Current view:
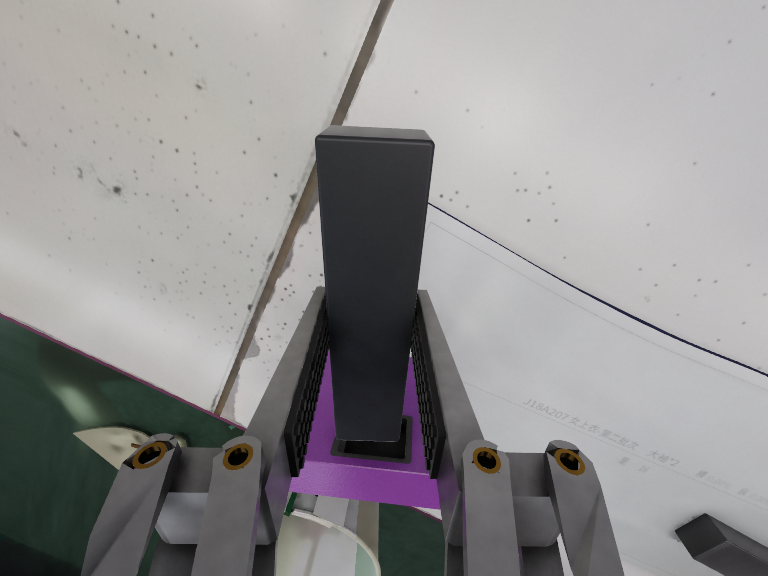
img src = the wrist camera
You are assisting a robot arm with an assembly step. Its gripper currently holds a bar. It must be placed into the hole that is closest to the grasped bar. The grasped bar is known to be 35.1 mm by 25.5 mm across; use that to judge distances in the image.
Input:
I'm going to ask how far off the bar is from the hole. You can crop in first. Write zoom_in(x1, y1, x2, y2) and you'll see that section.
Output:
zoom_in(220, 120, 570, 470)
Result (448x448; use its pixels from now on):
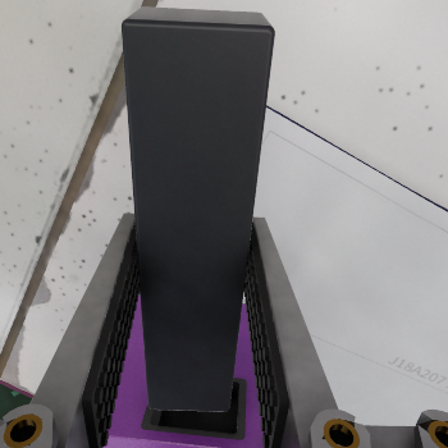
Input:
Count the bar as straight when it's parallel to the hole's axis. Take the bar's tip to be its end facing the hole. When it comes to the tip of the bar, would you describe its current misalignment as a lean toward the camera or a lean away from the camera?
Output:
Away
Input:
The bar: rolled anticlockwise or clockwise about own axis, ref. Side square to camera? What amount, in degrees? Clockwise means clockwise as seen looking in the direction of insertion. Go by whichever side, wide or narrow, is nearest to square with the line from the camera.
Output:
Clockwise, 1°
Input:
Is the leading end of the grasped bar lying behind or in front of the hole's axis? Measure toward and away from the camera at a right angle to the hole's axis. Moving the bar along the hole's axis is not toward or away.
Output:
In front
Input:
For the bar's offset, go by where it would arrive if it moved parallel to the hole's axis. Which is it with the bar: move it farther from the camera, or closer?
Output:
Move it farther from the camera, 7.0 mm.
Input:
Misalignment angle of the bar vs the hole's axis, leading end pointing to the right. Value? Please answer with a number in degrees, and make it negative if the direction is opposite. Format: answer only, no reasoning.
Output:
-1
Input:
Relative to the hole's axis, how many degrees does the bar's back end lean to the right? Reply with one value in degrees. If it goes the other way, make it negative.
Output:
+1
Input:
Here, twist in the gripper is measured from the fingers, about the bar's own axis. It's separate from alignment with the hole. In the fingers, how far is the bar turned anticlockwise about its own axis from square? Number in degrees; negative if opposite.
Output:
-1
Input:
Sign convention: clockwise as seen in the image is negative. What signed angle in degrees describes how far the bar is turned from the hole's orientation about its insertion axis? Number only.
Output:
6
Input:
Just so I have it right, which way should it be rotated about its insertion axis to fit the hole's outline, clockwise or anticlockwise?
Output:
Clockwise
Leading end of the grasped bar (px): [190, 385]
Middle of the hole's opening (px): [197, 402]
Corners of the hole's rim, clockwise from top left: [163, 375], [239, 382], [236, 434], [149, 424]
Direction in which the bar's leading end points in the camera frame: [-0.04, 0.84, 0.55]
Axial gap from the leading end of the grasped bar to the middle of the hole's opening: 0.0182 m
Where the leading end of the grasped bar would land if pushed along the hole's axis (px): [190, 414]
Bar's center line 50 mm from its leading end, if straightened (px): [190, 291]
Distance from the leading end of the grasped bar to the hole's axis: 0.0078 m
